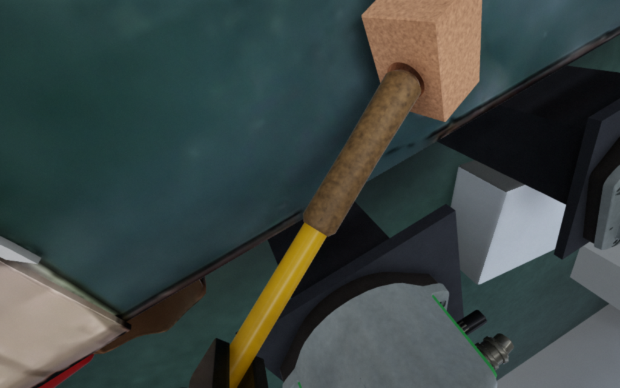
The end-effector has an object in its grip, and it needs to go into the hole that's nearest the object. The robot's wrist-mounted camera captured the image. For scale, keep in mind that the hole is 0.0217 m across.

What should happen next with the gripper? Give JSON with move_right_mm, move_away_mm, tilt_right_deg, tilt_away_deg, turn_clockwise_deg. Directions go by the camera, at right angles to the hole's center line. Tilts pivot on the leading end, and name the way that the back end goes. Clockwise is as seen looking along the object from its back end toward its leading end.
{"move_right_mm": 0.3, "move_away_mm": 6.4, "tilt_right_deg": -10, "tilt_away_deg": -4, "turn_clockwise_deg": 0}
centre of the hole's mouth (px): [405, 81]
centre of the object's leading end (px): [405, 79]
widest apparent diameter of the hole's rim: 43 px
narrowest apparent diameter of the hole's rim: 28 px
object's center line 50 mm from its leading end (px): [352, 168]
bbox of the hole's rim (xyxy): [387, 62, 424, 98]
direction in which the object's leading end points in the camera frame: [0.52, -0.85, 0.08]
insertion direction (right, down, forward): [0.65, -0.74, 0.15]
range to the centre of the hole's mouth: 16.5 cm
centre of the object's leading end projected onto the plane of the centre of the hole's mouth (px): [410, 74]
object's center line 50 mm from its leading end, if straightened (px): [338, 155]
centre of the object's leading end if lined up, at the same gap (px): [400, 86]
